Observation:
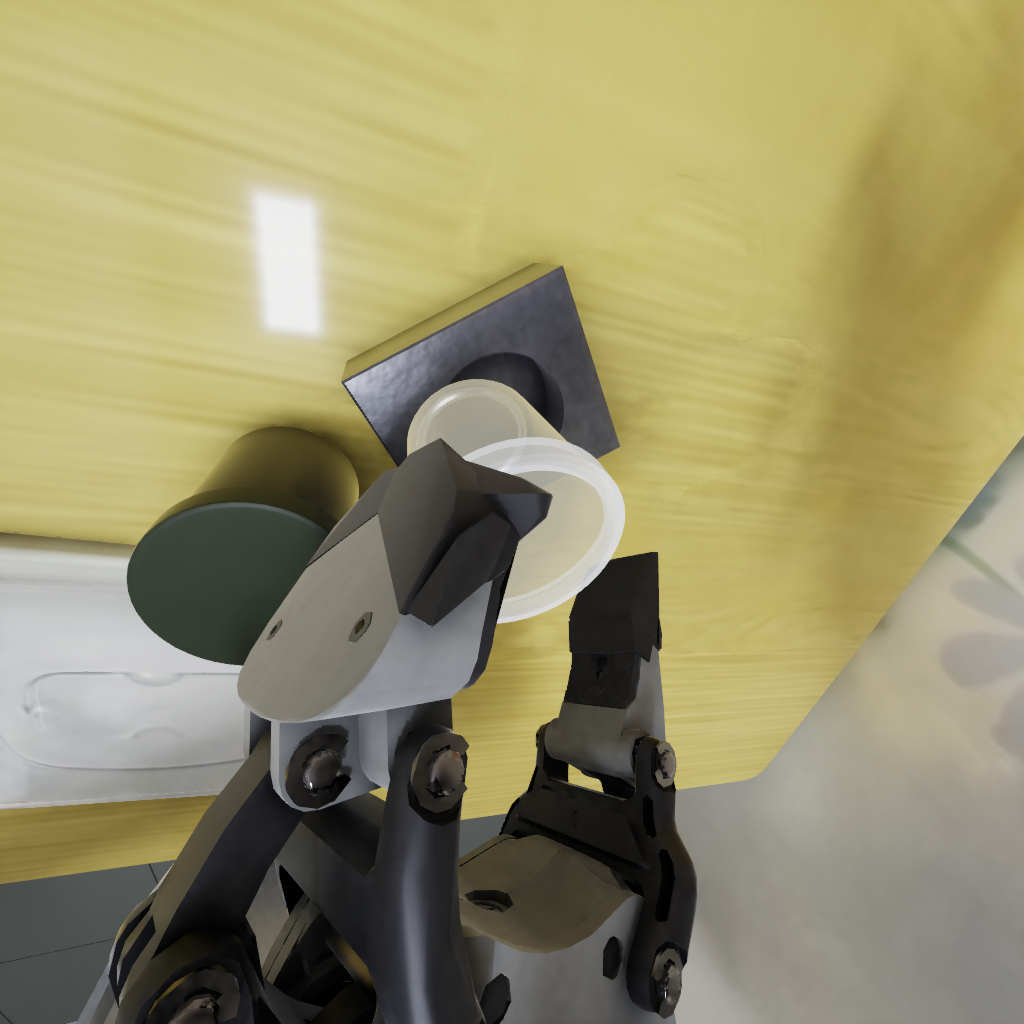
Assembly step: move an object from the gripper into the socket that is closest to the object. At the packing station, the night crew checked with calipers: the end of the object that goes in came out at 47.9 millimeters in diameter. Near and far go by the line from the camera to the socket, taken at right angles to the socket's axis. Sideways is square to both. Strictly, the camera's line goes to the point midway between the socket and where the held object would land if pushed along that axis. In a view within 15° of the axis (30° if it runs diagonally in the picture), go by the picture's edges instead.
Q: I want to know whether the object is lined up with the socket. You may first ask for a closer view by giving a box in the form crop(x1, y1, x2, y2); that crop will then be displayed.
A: crop(300, 280, 630, 610)
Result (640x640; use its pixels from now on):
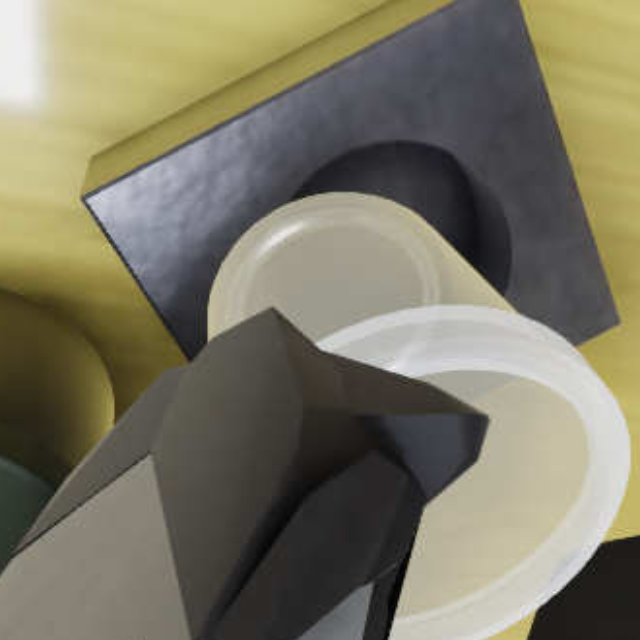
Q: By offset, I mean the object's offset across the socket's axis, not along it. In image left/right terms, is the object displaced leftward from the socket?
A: Yes
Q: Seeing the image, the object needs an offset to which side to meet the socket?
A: The right
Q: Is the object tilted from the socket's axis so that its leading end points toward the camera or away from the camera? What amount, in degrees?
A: toward, 9.9°
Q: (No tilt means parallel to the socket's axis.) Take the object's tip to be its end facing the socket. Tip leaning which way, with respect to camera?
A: Toward the camera.
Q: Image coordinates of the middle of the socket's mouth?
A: (393, 270)
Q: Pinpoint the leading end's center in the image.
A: (333, 306)
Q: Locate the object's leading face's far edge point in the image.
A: (386, 386)
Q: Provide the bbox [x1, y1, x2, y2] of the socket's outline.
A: [268, 141, 511, 383]
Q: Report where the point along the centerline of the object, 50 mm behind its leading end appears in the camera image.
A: (414, 490)
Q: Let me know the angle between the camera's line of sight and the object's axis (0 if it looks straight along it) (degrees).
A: 32.6°
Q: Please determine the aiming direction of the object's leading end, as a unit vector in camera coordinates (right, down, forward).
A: [-0.29, -0.62, 0.73]
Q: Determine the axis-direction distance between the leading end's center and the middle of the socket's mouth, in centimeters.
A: 1.5 cm
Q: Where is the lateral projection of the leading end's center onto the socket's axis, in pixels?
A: (412, 296)
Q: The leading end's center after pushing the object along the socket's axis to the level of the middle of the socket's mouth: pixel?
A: (320, 278)
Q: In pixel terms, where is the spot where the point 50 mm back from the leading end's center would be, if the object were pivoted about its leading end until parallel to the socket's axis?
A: (399, 441)
